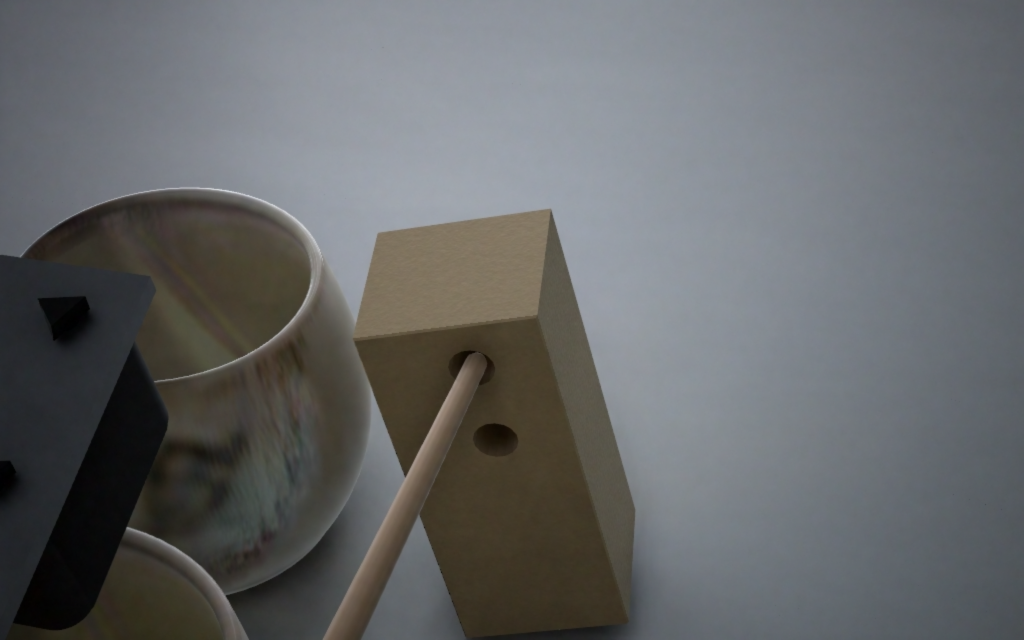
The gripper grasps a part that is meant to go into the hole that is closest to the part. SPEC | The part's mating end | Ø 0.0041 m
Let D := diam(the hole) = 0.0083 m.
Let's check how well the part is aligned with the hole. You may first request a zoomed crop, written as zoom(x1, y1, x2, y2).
zoom(410, 290, 610, 490)
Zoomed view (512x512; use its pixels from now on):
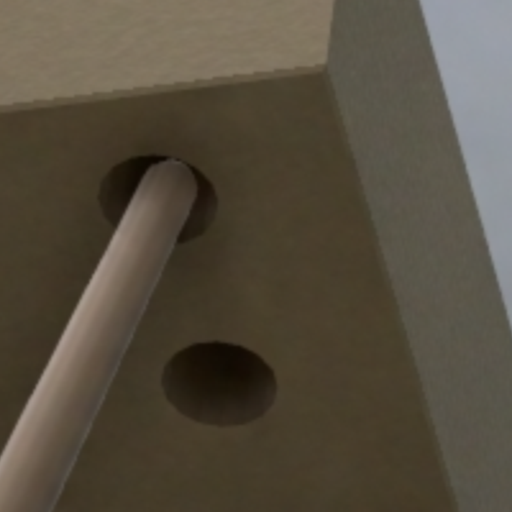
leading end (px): [176, 173]
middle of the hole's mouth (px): [158, 200]
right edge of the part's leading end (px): [203, 180]
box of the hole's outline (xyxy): [97, 154, 218, 246]
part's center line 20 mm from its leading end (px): [95, 340]
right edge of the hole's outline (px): [218, 210]
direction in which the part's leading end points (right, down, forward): [0.25, -0.53, 0.81]
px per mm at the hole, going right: 14.4
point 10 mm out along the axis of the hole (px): [142, 297]
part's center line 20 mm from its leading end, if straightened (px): [144, 372]
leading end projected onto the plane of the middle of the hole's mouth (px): [177, 169]
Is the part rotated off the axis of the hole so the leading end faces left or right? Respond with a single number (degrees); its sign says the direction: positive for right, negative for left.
10
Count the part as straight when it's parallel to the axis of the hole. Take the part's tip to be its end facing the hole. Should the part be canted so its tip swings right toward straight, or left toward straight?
Left
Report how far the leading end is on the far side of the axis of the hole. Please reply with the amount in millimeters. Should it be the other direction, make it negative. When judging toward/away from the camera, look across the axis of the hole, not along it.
-3.1
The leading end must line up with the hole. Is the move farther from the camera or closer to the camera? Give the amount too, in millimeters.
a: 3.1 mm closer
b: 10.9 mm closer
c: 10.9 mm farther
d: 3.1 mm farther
d
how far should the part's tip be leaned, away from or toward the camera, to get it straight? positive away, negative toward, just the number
-5°
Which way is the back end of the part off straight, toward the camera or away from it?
Toward the camera, by 5°.
